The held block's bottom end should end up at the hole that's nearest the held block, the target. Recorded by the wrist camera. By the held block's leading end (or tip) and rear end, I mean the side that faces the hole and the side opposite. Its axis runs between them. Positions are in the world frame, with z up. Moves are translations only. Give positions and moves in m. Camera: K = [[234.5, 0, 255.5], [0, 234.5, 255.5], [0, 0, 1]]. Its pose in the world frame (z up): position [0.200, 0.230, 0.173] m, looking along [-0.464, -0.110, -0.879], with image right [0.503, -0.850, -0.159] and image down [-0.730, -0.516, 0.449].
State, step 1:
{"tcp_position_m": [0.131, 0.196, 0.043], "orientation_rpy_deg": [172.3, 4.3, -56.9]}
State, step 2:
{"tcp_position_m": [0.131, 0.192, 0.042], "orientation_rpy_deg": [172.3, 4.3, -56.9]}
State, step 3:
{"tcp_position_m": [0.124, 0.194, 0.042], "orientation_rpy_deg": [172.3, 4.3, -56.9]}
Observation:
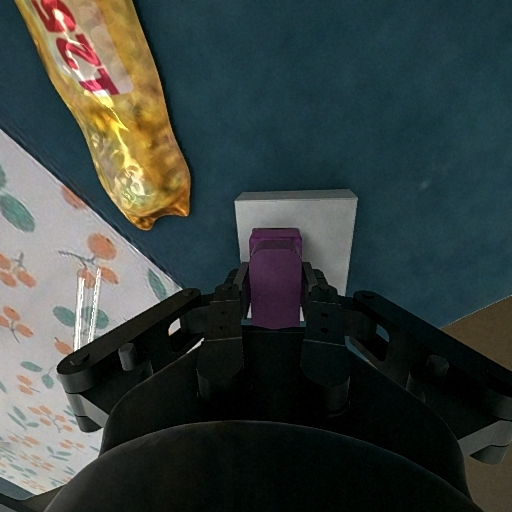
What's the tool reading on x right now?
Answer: 0.124 m
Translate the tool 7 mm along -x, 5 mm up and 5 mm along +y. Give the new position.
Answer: [0.117, 0.199, 0.047]
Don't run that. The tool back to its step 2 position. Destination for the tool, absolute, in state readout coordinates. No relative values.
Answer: [0.131, 0.192, 0.042]
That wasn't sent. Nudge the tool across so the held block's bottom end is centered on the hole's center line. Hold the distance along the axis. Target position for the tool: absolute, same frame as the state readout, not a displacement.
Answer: [0.124, 0.194, 0.042]
